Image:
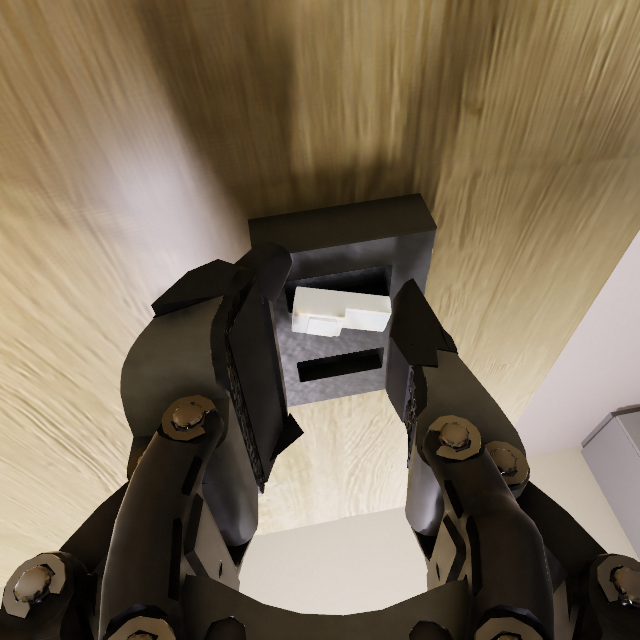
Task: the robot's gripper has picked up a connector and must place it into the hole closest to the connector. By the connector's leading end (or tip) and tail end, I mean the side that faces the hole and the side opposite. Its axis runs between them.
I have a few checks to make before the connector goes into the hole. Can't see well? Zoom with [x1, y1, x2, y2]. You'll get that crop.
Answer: [230, 200, 420, 390]
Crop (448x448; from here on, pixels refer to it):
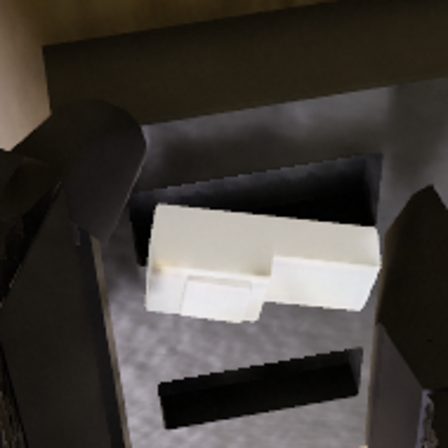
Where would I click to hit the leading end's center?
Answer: (261, 238)
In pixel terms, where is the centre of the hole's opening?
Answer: (257, 211)
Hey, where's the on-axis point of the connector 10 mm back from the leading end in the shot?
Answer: (262, 306)
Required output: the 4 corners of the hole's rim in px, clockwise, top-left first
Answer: (126, 194), (383, 151), (376, 226), (138, 267)
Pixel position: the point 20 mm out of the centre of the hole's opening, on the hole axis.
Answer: (294, 346)
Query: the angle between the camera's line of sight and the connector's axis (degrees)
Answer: 50°
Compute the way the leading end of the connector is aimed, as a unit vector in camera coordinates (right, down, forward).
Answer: [0.01, -0.79, 0.61]
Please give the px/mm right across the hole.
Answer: 8.4
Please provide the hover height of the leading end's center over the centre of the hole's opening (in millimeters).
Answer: 3.7 mm
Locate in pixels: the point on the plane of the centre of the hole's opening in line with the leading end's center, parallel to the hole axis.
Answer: (254, 215)
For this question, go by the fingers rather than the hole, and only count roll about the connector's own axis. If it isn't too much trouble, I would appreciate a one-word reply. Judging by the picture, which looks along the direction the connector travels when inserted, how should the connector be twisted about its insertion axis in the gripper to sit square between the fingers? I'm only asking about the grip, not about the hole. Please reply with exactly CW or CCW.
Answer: CCW
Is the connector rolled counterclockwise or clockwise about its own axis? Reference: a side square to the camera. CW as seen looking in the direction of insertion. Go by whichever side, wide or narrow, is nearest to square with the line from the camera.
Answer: Clockwise
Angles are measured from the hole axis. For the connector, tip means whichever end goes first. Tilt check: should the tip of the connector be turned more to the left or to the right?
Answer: left
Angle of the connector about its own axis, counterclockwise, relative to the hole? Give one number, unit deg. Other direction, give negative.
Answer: -11
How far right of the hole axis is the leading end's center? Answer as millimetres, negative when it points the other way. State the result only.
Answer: -0.4
